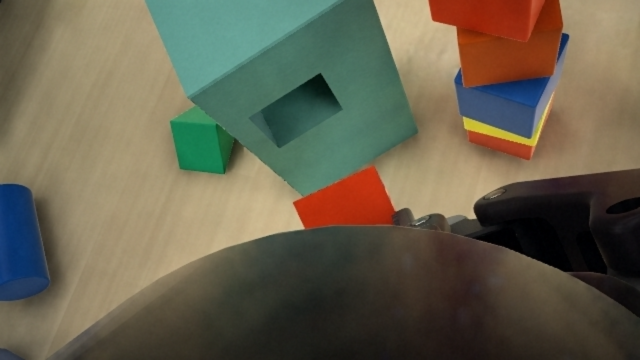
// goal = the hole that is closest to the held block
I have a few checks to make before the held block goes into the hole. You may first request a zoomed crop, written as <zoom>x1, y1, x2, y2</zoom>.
<zoom>190, 0, 480, 290</zoom>
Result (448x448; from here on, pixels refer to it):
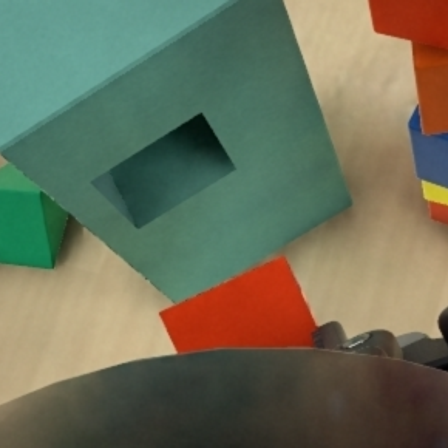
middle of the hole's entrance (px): (167,175)
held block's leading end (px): (236,304)
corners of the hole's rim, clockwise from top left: (89,182), (201,112), (236,169), (137,229)
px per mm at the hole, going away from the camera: 2.2
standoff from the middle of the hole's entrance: 39.0 mm
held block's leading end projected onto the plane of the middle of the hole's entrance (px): (166,175)

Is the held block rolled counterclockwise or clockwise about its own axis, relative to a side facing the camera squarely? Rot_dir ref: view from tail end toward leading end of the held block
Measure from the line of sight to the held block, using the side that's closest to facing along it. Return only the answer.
counterclockwise

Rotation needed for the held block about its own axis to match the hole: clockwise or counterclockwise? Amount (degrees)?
counterclockwise, 1.9°

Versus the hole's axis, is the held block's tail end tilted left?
yes
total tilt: 6.0°
